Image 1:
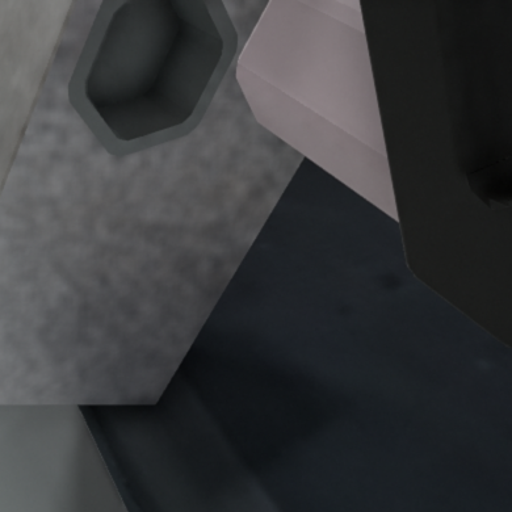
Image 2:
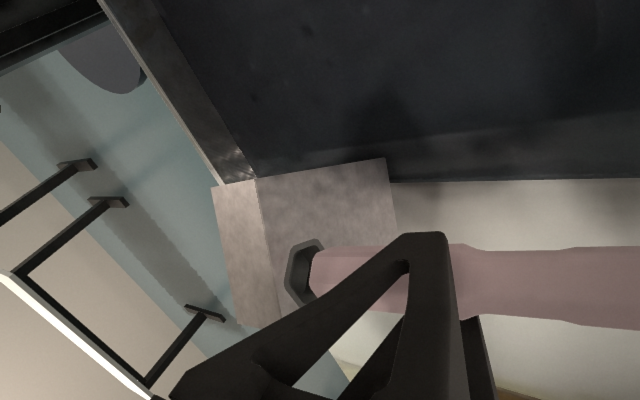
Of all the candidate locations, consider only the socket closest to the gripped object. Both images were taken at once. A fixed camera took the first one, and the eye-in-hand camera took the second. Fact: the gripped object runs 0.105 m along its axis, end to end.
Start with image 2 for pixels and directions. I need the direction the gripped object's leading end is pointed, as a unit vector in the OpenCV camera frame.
[-0.74, 0.10, 0.66]
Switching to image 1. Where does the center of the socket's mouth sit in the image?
[155, 67]
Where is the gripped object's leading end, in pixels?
[298, 44]
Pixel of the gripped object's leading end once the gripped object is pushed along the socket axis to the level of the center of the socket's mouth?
[208, 0]
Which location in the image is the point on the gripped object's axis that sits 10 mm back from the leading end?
[349, 72]
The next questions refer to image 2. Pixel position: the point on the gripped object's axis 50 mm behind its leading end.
[451, 280]
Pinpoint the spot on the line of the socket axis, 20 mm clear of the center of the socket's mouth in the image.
[344, 275]
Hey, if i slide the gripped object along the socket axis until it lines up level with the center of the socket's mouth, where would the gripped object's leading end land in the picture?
[288, 273]
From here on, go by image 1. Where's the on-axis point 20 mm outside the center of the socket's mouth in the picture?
[228, 115]
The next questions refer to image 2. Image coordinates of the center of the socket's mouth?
[310, 273]
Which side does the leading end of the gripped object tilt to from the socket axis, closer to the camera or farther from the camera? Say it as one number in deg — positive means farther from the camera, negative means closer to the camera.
-2
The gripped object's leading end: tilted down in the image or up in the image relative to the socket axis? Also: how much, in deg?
down, 1°
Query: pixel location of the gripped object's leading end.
[326, 275]
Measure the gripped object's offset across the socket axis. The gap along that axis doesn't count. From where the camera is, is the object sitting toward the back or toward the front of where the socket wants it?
front
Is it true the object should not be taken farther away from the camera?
No
